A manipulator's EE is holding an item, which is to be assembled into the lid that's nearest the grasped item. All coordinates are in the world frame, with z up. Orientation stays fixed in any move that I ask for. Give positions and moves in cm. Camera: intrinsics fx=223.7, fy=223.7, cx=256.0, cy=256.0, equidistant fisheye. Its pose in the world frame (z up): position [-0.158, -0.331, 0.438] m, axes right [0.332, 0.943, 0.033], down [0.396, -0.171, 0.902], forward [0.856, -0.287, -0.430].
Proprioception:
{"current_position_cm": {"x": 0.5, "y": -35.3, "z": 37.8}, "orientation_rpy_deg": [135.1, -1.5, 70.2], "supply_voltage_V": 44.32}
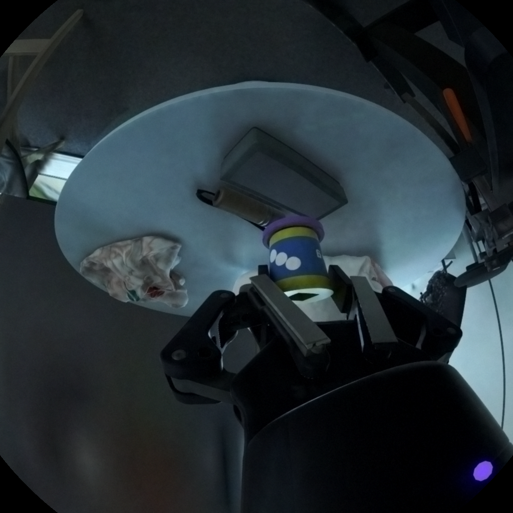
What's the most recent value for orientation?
[135.1, -1.5, 70.2]
